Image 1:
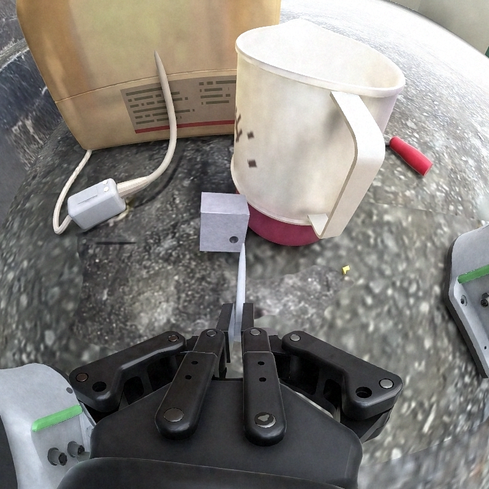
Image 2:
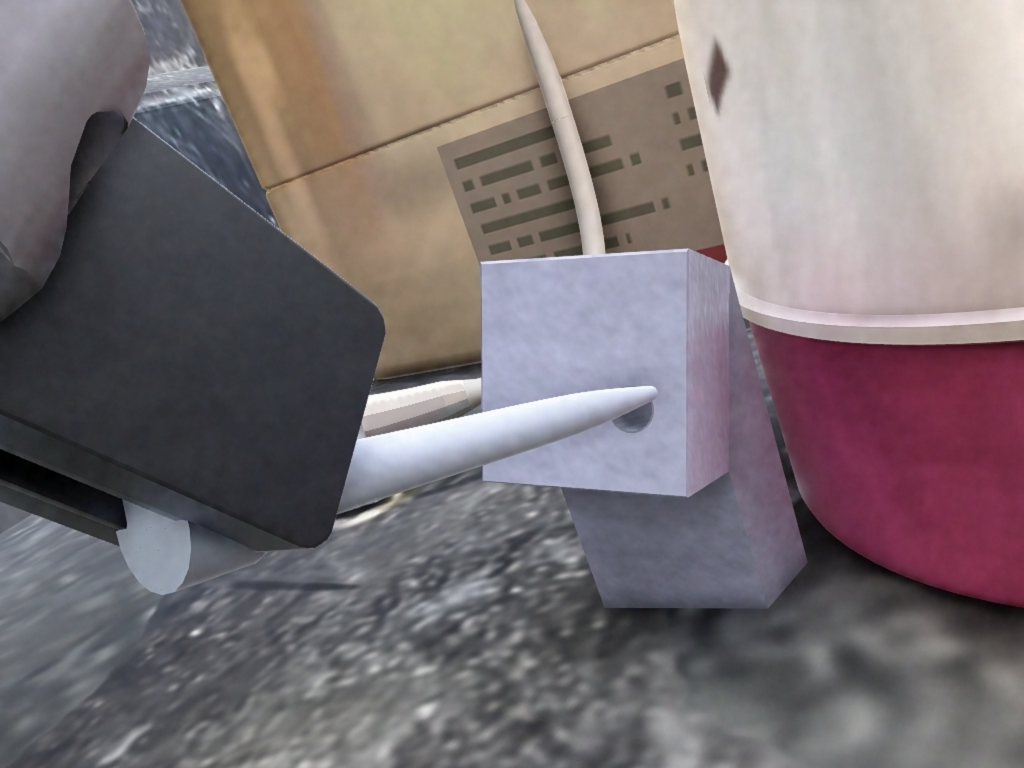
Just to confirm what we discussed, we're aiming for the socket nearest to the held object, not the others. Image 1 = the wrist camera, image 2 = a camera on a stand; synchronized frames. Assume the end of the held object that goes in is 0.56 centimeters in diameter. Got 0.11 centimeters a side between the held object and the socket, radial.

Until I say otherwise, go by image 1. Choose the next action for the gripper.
Swing the held object's tail end 8° to the right and 2° toward the viewer, pivoting on its leading end. Move the held object 7.5 mm to the left and 1.8 mm away from the viewer. Then push it straight in.
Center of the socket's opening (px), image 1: (233, 239)
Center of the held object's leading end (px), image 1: (243, 244)
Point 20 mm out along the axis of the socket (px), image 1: (235, 254)
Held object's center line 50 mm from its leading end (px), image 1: (240, 291)
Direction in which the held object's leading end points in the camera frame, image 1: [0.03, -0.69, 0.72]
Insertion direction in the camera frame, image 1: [-0.11, -0.65, 0.75]
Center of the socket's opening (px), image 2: (630, 409)
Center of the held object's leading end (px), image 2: (651, 393)
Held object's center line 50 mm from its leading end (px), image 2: (464, 444)
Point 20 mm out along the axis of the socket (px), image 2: (589, 418)
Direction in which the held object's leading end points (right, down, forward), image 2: [0.57, -0.11, 0.82]
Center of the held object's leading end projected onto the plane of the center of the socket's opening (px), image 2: (668, 390)
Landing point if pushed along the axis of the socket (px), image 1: (241, 236)
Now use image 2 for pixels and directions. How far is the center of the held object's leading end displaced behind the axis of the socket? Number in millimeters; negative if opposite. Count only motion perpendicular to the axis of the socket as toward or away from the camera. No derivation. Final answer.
-7.4
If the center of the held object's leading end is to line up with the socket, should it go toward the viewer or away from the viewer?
Away
